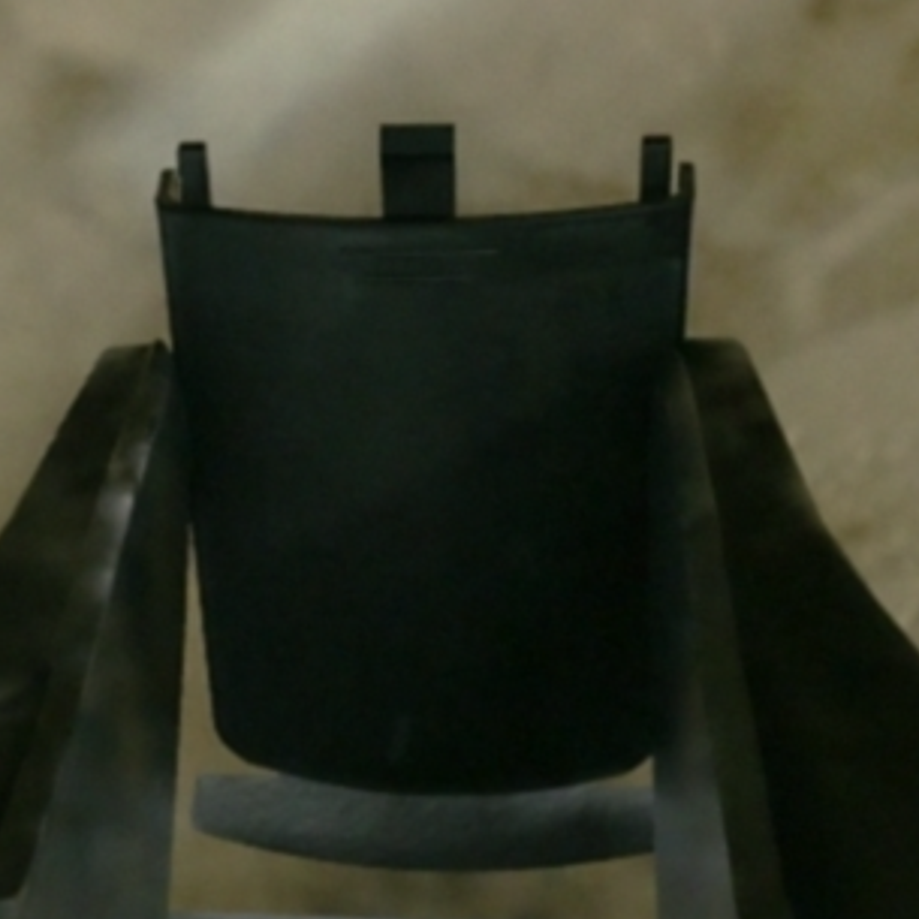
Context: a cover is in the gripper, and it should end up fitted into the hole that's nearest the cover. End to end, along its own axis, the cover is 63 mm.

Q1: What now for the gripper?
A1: Tilt the cover's tail end 7° away from the viewer, pivoting on its leading end. Shift the cover 1.5 mm toward the viewer. Then slide it straight in.
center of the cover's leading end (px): (436, 771)
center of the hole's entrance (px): (431, 824)
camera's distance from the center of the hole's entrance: 20.0 cm
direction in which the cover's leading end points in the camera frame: [0.09, 0.77, 0.63]
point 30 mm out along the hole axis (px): (427, 526)
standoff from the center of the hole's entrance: 4.6 mm
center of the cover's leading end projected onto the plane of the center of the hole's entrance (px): (436, 813)
